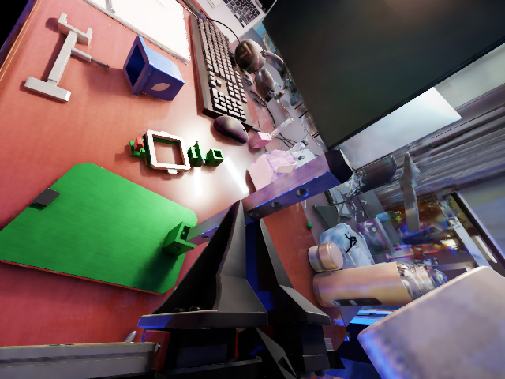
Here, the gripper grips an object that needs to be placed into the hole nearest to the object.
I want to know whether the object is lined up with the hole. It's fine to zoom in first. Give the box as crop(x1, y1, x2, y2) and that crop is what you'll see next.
crop(150, 200, 250, 300)
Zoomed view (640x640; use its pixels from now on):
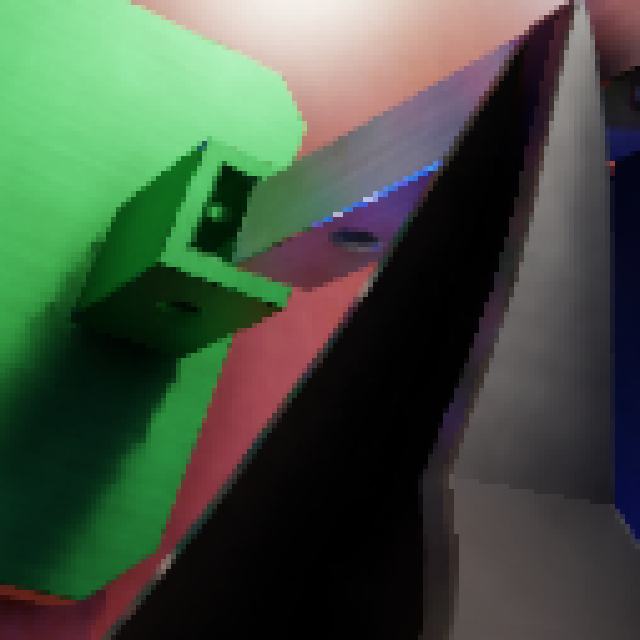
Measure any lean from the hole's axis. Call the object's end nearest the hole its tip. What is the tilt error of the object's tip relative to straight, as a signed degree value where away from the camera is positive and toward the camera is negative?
-4°
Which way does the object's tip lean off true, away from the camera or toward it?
Toward
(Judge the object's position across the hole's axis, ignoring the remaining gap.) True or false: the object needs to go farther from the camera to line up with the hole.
True
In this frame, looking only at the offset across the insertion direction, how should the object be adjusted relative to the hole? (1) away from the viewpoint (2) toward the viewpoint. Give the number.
1
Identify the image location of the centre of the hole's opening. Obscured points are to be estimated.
(246,222)
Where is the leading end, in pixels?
(273,242)
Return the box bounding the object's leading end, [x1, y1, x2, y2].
[225, 191, 317, 293]
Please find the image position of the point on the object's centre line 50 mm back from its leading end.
(461,149)
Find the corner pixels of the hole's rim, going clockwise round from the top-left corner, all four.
(221,166), (299,198), (272,279), (189,248)
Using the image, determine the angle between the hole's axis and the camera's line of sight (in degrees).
27°
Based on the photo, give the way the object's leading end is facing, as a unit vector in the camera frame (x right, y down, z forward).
[-0.71, 0.41, 0.57]
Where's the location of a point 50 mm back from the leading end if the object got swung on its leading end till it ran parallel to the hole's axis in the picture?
(438,147)
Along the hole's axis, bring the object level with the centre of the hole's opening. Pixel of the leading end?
(226,269)
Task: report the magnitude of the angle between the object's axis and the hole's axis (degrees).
4°
